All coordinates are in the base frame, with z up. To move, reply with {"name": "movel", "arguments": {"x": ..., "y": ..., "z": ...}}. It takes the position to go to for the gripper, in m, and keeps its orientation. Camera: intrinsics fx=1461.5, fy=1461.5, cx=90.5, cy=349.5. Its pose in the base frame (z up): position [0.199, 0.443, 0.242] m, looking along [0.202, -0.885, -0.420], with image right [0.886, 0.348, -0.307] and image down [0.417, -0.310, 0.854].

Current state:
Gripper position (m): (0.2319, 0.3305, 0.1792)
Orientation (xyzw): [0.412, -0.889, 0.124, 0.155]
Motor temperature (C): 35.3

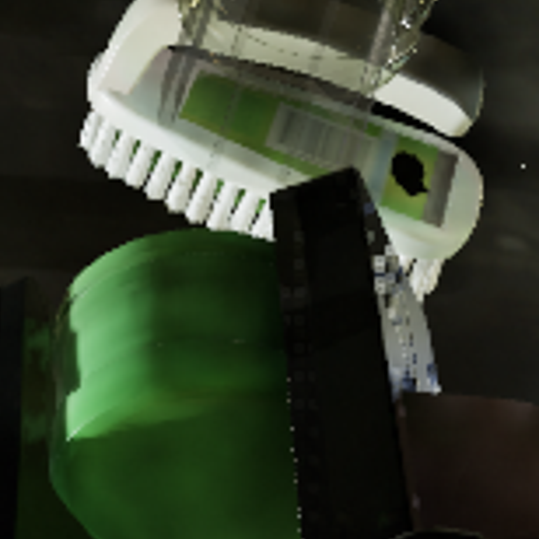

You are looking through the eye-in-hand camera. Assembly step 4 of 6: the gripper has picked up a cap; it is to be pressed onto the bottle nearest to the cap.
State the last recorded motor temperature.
35.3 C

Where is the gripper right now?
(0.2319, 0.3305, 0.1792)

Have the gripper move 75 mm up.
{"name": "movel", "arguments": {"x": 0.2319, "y": 0.3305, "z": 0.2542}}
